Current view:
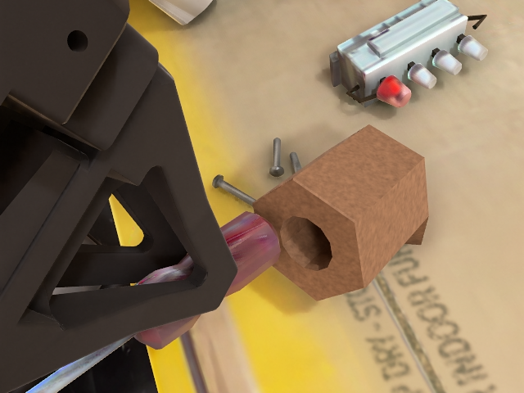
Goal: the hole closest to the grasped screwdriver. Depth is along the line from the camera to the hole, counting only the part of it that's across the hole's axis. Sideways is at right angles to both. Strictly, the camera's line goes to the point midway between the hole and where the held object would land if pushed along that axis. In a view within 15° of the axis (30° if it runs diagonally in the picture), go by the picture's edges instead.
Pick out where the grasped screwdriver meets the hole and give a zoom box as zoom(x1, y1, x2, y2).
zoom(190, 160, 380, 350)
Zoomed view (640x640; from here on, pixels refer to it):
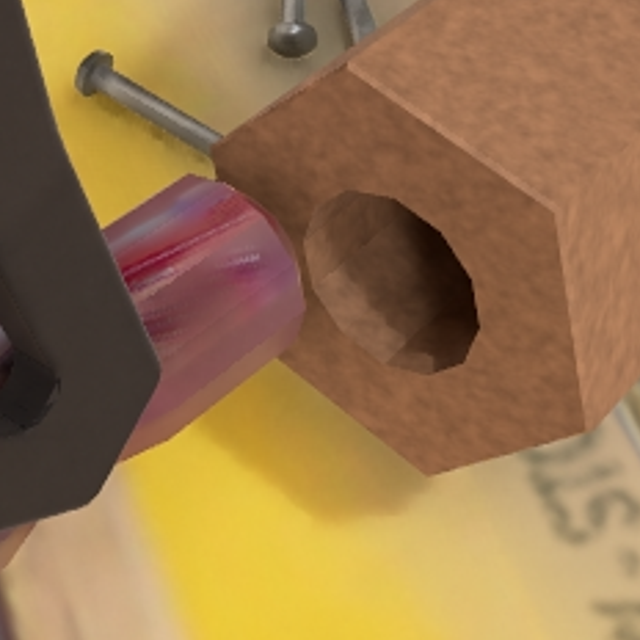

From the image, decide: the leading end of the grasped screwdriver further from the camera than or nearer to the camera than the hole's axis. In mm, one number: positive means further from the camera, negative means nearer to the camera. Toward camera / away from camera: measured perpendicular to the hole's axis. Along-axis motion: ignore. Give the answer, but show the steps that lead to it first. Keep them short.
Leading end at [256, 244], hole at [388, 284]
Gap along the axis ≈ 3.7 mm
Pushed straight in, it lands at [278, 227]
Its miss has a component of 48.5 px further from the camera
Scale that way ≈ 6.21 px/mm
Offset = 48.5 / 6.21 = 7.8 mm
Answer: 7.8

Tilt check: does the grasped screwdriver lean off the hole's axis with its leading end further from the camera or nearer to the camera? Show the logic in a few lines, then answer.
Leading end at [256, 244]
10 mm back along its center line: [188, 292]
If it were straight, that would be at [195, 292]
The difference has a component of 5.8 px further from the camera
At about 5.81 px/mm, that's 5.8 / 5.81 = 1.0 mm
Its rear end leans asin(1.0 / 10) = 6° that way, so its leading end points nearer to the camera
Answer: Nearer
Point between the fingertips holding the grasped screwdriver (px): [40, 383]
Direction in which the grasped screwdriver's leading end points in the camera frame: [0.69, -0.45, 0.56]
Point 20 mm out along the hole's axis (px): [267, 390]
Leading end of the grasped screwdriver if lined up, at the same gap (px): [367, 302]
